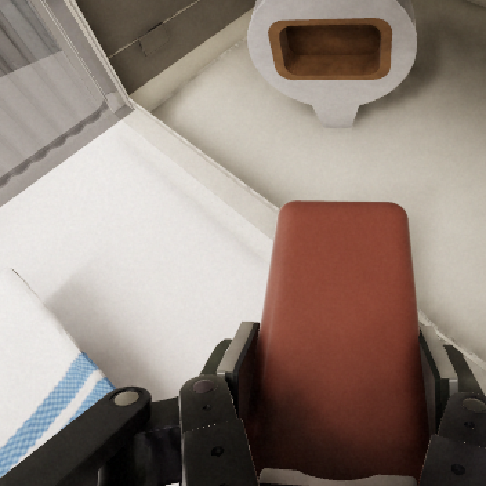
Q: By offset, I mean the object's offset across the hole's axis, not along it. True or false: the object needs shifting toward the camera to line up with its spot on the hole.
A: True
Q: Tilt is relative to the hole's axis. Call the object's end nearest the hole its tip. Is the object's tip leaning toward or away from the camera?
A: It's leaning away from the camera.
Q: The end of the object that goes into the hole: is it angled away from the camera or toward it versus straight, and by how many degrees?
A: Away from the camera, 6°
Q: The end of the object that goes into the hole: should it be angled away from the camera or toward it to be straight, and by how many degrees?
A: Toward the camera, 6°
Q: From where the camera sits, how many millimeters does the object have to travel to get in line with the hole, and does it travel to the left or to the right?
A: 13.1 mm, to the left
